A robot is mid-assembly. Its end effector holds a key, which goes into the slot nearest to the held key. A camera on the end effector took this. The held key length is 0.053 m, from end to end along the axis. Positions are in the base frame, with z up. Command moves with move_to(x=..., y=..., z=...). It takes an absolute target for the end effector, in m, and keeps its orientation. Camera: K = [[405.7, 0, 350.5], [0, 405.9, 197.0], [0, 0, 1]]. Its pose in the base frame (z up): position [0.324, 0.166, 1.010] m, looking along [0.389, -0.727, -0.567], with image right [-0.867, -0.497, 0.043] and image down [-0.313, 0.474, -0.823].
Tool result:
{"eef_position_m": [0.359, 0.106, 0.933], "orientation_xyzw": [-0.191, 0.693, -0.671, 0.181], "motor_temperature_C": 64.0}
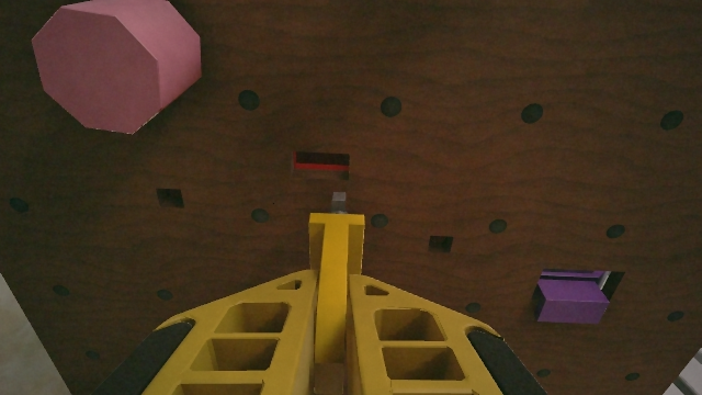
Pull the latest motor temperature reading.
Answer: 64.0 C
